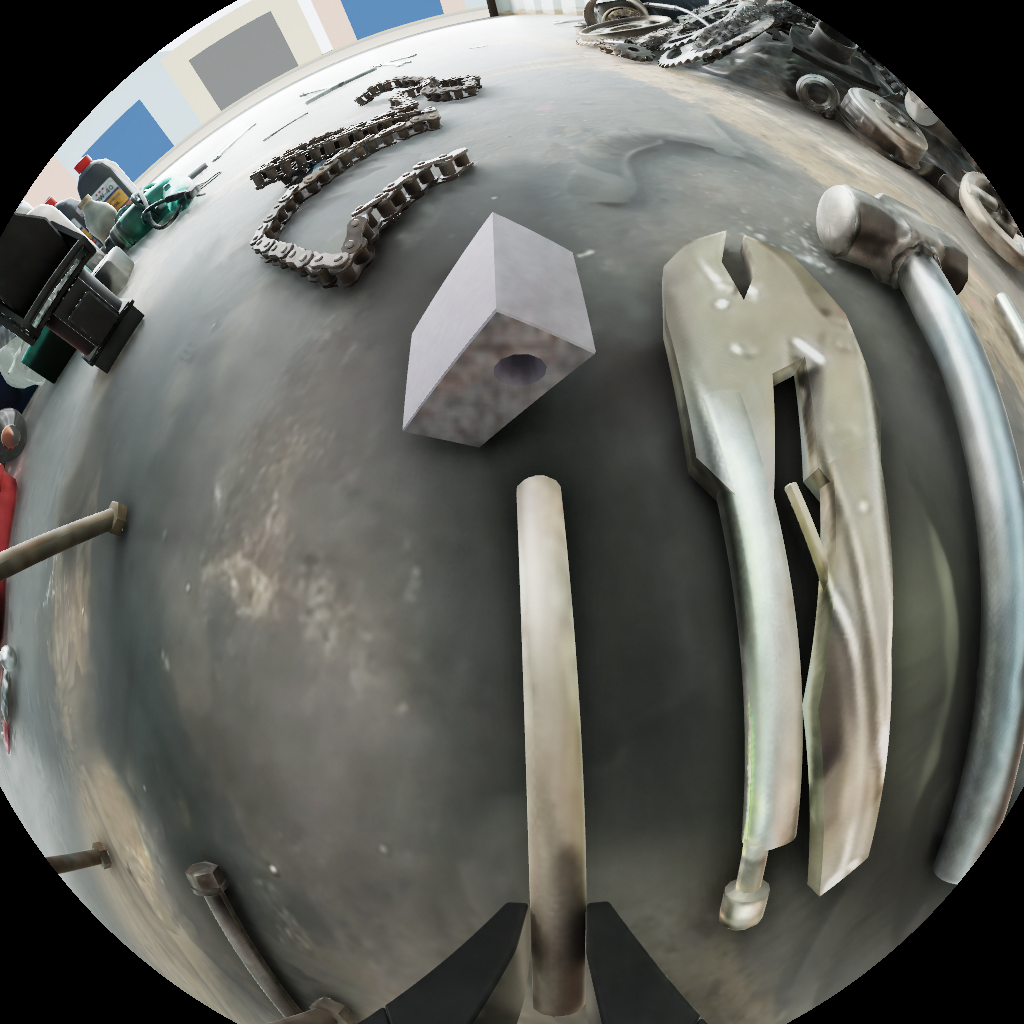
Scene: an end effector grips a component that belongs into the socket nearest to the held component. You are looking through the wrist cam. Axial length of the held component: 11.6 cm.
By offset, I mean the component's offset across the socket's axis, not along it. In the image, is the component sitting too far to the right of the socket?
Yes
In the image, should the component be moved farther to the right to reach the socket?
No
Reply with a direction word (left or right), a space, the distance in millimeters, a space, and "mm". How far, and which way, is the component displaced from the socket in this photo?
right 2.0 mm
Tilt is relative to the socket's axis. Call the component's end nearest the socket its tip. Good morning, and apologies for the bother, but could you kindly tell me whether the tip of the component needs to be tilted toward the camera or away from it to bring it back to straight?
Toward
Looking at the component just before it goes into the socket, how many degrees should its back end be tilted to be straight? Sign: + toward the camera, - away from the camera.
-13.3°
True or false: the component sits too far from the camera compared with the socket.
True
